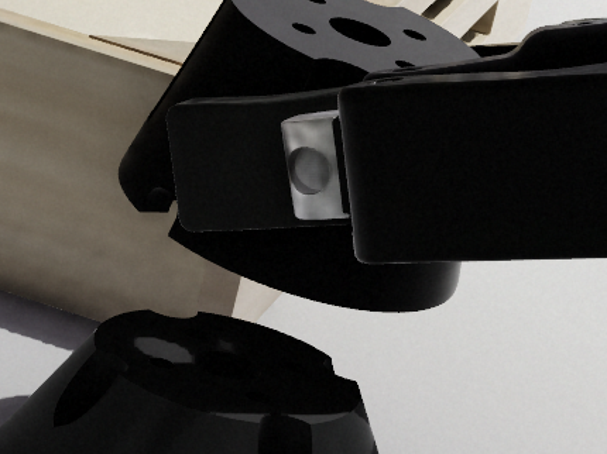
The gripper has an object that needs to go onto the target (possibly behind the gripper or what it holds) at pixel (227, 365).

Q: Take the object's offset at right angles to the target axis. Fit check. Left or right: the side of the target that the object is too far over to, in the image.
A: Right

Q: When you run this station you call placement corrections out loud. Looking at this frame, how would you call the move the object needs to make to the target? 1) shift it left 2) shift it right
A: 1

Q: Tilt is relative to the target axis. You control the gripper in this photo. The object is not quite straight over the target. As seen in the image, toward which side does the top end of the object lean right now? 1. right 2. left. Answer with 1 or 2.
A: 1

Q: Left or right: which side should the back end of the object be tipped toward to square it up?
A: Left

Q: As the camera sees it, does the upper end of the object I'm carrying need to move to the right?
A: No

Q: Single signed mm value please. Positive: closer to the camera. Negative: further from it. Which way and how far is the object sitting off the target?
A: -19

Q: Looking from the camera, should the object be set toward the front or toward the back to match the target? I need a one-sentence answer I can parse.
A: It should be set toward the front.

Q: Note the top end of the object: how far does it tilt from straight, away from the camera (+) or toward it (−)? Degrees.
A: -1.7°
